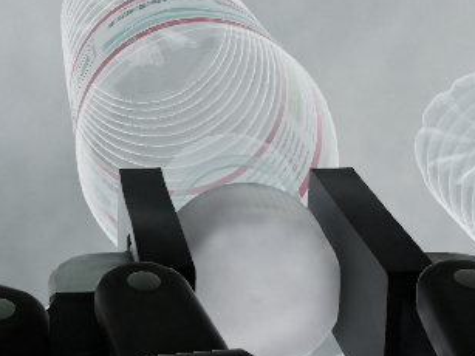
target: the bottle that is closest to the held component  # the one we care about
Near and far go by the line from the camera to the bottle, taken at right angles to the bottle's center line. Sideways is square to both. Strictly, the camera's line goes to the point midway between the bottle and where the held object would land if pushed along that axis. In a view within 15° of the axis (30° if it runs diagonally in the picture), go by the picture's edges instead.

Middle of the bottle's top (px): (236, 221)
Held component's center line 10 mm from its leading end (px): (255, 293)
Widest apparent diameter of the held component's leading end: 170 px
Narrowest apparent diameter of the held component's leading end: 154 px
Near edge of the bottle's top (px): (209, 163)

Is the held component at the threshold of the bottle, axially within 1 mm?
No
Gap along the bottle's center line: 40.8 mm
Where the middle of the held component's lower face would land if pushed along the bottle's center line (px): (197, 162)
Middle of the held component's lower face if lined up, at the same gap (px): (288, 333)

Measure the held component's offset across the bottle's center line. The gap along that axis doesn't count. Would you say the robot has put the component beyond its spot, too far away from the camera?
No

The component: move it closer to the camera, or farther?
Farther

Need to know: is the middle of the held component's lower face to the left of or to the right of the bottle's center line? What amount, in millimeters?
2.1 mm left

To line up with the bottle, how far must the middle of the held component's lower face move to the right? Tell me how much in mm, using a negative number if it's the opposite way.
+2.1
